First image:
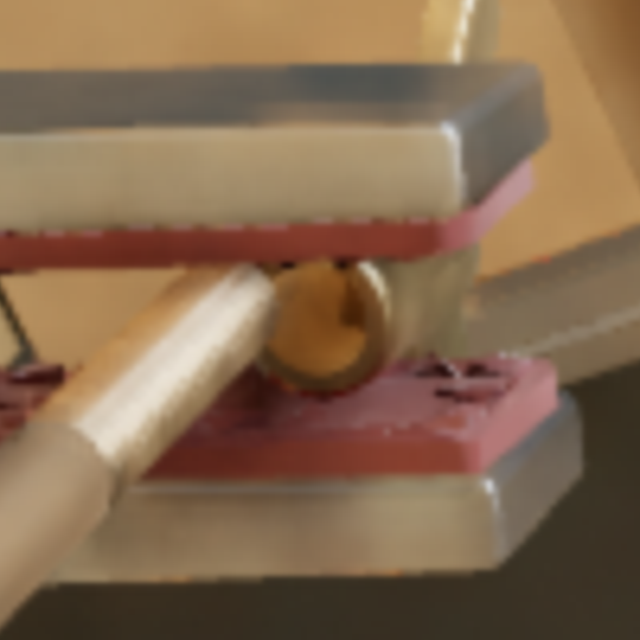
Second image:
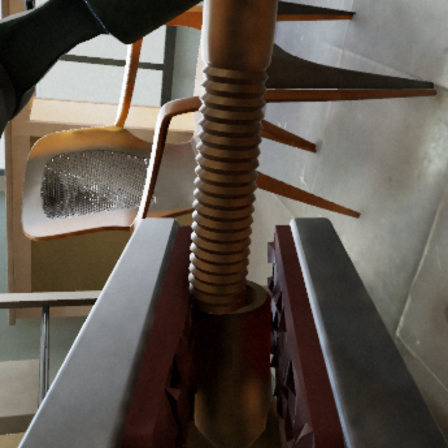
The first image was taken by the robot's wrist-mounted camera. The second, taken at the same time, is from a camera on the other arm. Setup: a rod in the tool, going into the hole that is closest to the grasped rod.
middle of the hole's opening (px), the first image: (313, 320)
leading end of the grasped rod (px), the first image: (232, 301)
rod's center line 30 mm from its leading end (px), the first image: (23, 507)
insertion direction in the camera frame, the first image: [0.33, -0.19, 0.93]
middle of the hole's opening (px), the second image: (230, 294)
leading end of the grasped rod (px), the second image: (215, 304)
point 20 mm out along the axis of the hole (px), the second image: (228, 126)
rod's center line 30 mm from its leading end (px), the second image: (239, 13)
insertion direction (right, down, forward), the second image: [0.01, 0.93, 0.36]
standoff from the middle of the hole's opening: 1.2 mm
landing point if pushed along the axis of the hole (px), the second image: (216, 313)
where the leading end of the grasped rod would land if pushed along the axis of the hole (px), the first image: (239, 295)

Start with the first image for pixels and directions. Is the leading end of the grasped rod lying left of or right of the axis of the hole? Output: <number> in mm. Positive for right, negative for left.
-4.6

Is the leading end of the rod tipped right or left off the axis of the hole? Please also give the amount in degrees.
right, 1°

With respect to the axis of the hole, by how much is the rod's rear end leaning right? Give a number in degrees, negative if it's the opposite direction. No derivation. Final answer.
-1

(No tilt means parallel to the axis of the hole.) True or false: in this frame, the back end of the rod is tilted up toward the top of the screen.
False

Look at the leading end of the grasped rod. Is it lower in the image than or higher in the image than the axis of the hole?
higher

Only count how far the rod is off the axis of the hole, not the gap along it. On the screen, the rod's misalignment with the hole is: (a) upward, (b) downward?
(a) upward

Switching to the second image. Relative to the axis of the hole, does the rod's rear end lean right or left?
right
